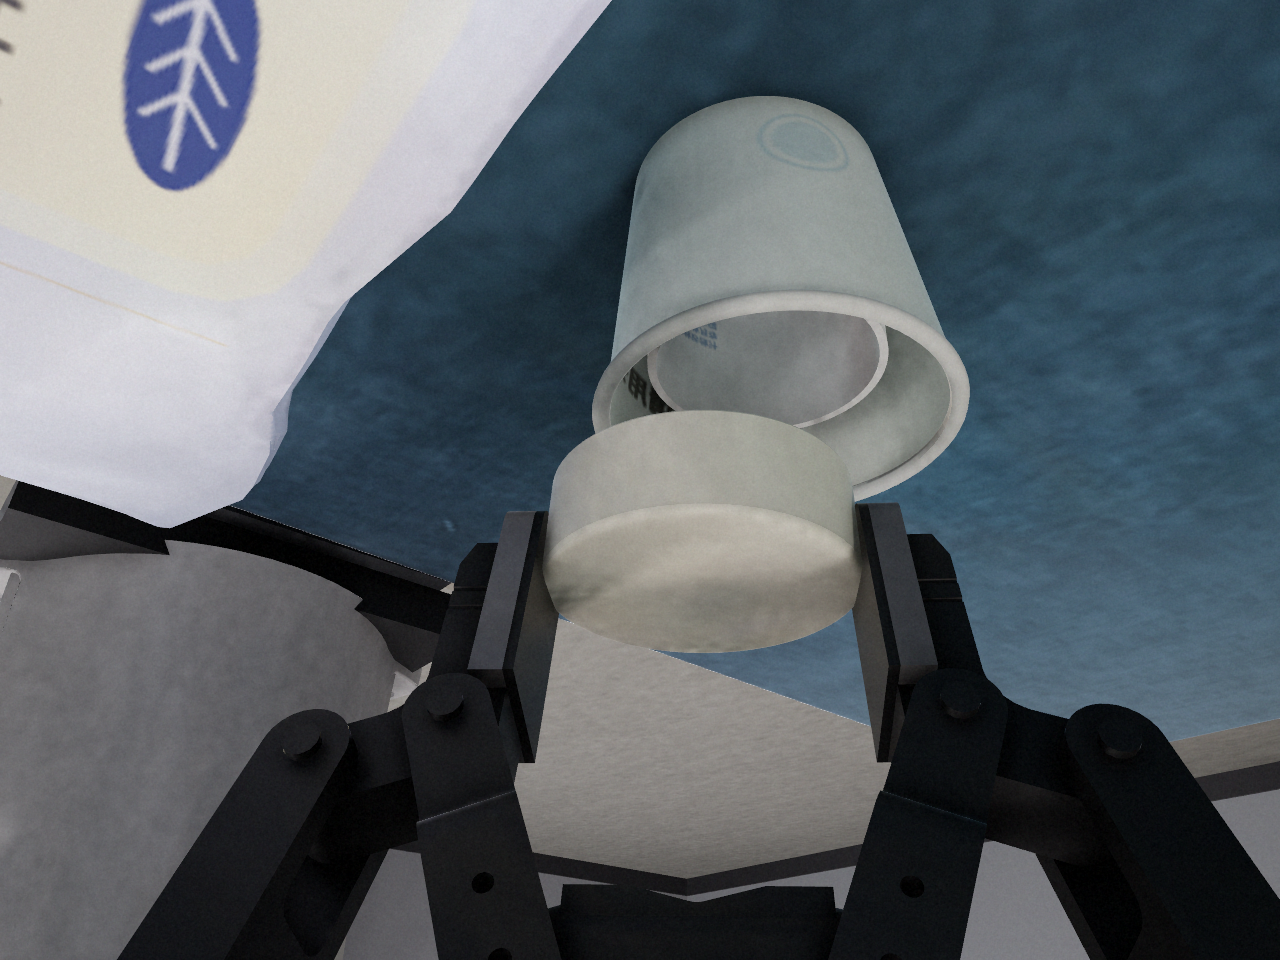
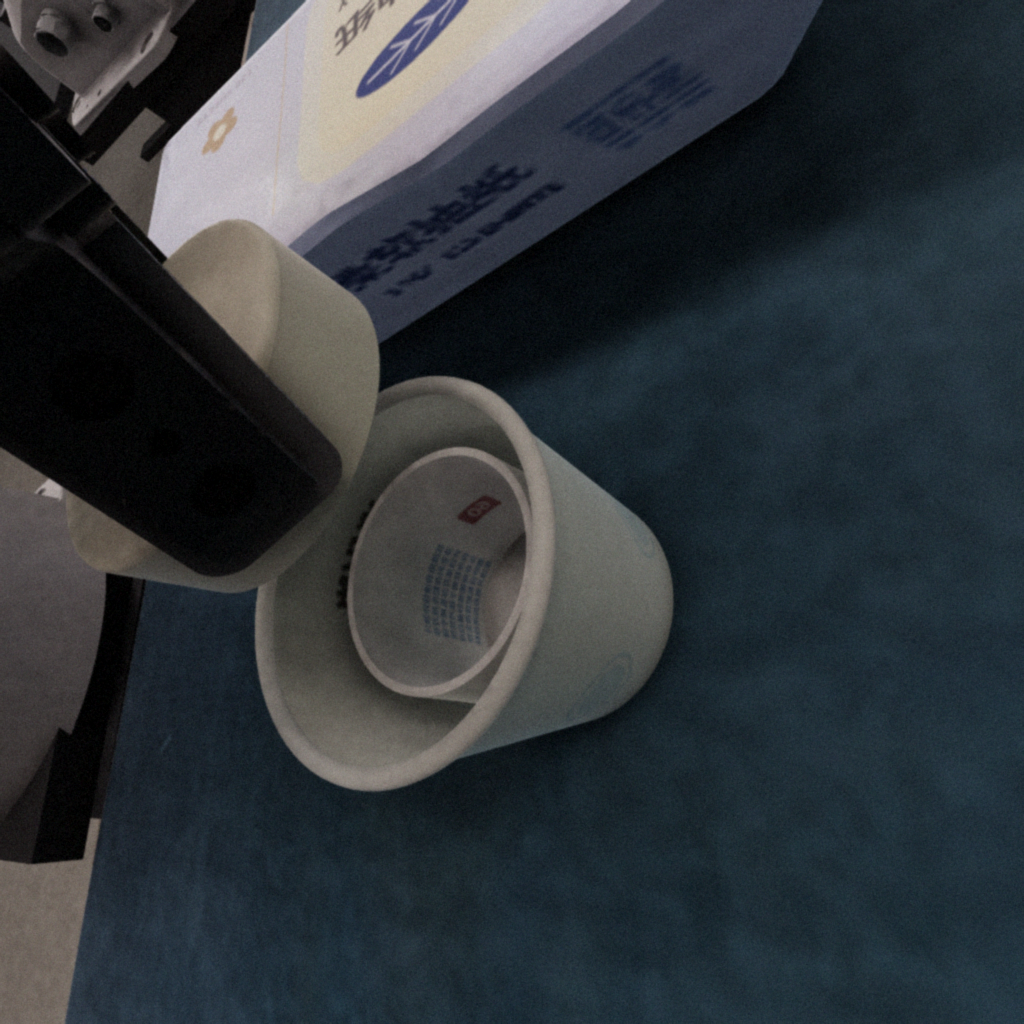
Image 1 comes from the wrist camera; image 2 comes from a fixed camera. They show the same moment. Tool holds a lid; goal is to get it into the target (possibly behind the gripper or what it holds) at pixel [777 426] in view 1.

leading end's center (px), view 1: (700, 496)
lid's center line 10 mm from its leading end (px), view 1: (701, 545)
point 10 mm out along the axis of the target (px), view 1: (780, 468)
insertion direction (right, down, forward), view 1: [0.02, -0.85, 0.52]
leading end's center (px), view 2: (269, 434)
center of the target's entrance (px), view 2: (376, 567)
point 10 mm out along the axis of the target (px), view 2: (330, 554)
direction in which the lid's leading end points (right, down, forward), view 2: [0.61, 0.28, 0.74]
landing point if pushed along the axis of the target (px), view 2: (370, 475)
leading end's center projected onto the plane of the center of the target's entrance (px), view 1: (699, 396)

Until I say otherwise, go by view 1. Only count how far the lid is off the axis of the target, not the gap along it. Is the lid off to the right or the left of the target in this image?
The left

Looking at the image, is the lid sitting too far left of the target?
Yes

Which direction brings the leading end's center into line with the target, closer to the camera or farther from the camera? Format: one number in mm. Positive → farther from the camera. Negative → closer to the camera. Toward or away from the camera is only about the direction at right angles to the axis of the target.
11.1

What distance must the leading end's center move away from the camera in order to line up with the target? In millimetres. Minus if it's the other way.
11.1

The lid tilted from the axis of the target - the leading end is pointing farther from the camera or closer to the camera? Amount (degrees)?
1° farther

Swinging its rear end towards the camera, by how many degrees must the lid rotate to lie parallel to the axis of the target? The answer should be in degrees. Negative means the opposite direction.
-1

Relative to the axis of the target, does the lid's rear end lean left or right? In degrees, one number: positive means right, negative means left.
-1

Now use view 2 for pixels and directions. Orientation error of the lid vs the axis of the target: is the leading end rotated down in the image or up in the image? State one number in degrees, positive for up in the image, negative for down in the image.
-1
